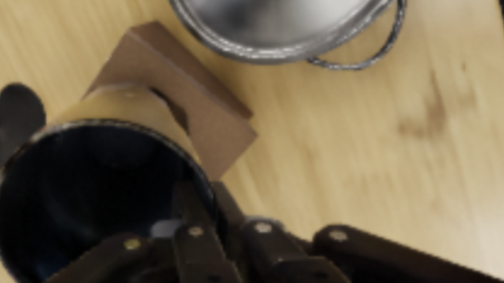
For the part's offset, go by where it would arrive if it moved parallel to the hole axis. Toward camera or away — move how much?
7.4 mm away from the camera.
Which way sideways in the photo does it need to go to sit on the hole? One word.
right
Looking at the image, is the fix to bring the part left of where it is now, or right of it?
The fix is to bring it right.
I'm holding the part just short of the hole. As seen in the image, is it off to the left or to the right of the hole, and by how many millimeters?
To the left, 10.1 mm
